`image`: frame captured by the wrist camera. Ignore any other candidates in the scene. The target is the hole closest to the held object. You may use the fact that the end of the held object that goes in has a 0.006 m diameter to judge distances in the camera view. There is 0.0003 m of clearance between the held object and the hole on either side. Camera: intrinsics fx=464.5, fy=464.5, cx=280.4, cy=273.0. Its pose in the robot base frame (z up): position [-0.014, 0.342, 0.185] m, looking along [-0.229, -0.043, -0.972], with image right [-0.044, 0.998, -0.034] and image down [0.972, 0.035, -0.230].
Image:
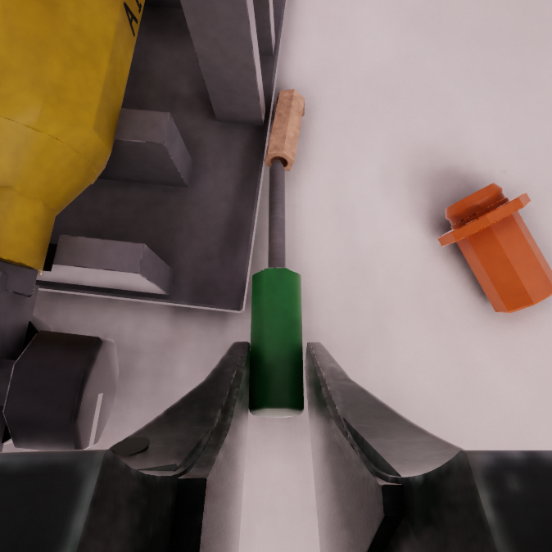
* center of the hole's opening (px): [279, 162]
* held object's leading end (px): [277, 161]
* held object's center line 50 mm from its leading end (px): [276, 278]
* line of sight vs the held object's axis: 50 degrees
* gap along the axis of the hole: 1.3 mm
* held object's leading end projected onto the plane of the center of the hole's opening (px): [277, 158]
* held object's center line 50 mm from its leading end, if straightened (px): [256, 277]
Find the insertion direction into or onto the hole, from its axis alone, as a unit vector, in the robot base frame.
[-0.97, 0.09, -0.23]
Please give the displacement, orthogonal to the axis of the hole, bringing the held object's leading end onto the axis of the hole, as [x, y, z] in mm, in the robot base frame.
[0.5, 0.5, -1.9]
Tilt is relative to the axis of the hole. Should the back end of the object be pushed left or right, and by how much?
Left, 8°
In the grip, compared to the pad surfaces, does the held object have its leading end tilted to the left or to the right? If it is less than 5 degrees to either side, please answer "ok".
ok
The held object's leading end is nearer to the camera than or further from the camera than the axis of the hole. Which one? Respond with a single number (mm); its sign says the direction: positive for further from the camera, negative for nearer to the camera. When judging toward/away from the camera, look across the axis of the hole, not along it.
-1.9
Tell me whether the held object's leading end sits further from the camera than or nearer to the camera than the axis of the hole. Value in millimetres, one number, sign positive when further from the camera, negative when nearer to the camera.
-1.9
